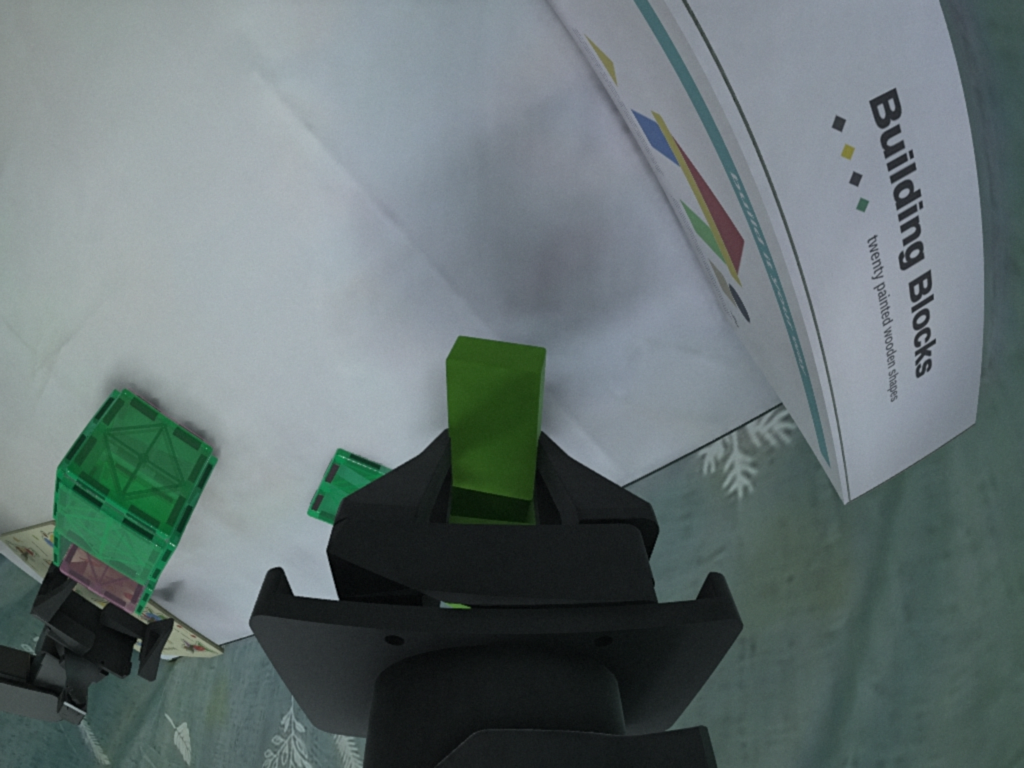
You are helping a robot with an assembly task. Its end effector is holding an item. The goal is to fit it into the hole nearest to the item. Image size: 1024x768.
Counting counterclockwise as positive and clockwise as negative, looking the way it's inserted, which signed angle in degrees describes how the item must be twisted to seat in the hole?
11.3°

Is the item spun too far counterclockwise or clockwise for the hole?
Clockwise

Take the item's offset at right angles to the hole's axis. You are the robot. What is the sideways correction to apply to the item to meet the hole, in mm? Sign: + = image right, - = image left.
+1.8 mm

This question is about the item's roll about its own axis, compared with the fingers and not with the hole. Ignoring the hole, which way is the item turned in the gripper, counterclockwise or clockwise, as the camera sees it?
It's turned clockwise in the gripper.

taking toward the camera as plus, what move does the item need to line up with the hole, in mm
-10.0 mm

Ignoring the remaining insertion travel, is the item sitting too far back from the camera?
No.

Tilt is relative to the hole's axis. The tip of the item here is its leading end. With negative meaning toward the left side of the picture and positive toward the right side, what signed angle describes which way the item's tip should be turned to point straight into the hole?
-6.3°

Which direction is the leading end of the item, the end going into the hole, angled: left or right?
right

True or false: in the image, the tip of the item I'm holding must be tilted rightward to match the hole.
False

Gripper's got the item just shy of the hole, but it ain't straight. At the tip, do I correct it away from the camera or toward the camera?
Toward
